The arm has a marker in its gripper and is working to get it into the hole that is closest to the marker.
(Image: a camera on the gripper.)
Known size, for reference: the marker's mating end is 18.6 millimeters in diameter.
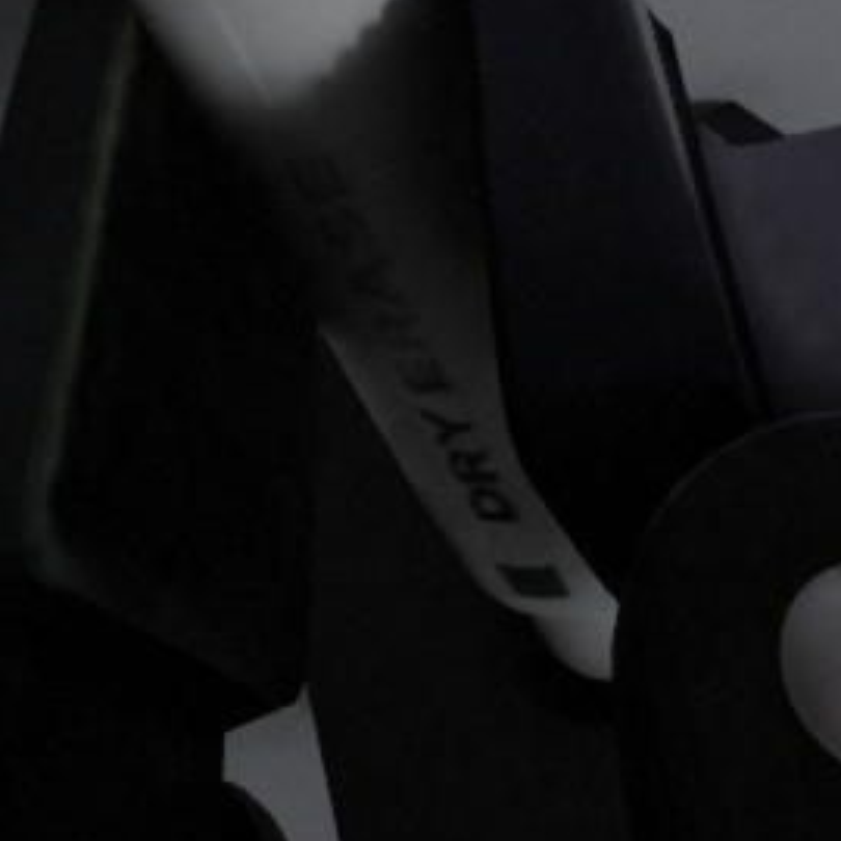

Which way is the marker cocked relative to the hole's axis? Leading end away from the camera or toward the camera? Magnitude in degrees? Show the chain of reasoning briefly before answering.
If it were straight, the marker would be seen about 39° from end-on
It's seen about 30° from end-on
Its tail end leans 39 - 30 = 9° toward the camera, so its leading end points away from the camera
=> 9° away
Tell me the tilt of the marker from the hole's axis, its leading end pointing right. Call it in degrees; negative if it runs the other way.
-1
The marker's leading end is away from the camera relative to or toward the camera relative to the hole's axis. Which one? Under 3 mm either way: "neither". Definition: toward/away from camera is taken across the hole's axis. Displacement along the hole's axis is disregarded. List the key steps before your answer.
Leading end at (616, 594), hole at (616, 588)
Gap along the axis ≈ 1.3 mm
Pushed straight in, it lands at (622, 604)
Its miss has a component of 17.5 px toward the camera
Scale that way ≈ 11.59 px/mm
Offset = 17.5 / 11.59 = 1.5 mm
=> neither
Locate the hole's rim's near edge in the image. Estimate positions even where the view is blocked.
(677, 705)
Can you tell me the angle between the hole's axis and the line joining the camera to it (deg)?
39
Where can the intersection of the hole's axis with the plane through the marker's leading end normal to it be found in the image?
(611, 577)
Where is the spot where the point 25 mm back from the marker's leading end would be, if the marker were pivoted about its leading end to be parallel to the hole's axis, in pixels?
(497, 362)
